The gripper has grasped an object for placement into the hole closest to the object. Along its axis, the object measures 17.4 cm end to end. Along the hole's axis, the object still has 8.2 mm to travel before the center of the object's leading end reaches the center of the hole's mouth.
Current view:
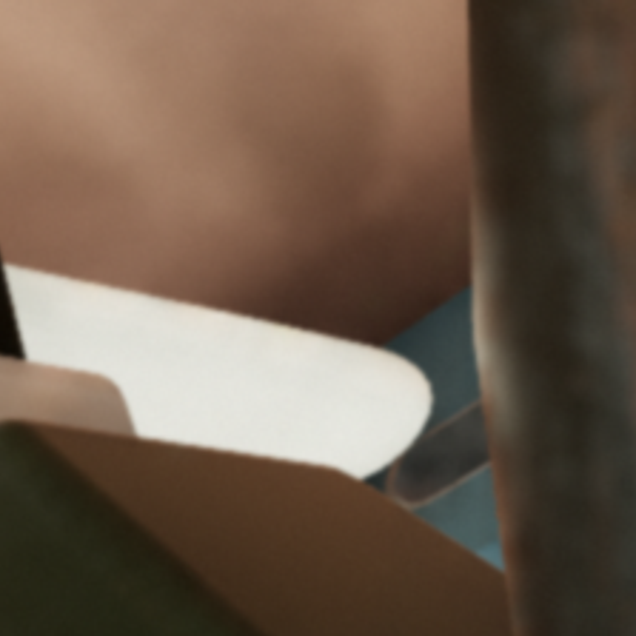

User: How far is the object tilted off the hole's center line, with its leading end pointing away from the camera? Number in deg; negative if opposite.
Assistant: 8

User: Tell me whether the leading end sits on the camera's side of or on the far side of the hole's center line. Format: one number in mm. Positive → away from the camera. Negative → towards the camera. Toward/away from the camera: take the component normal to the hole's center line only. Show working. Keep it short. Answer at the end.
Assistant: Leading end at [401, 439], hole at [473, 438]
Gap along the axis ≈ 8.2 mm
Pushed straight in, it lands at [444, 472]
Its miss has a component of 4.0 px away from the camera
Scale that way ≈ 5.64 px/mm
Offset = 4.0 / 5.64 = 0.7 mm
Answer: 0.7

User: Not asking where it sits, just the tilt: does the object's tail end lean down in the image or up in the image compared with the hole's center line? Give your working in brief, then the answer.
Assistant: Leading end at [401, 439]
50 mm back along its center line: [60, 346]
If it were straight, that would be at [102, 216]
The difference has a component of 125.1 px down in the image
At about 9.26 px/mm, that's 125.1 / 9.26 = 13.5 mm
Its tail end leans asin(13.5 / 50) = 16° that way, so its leading end points up in the image
Answer: down
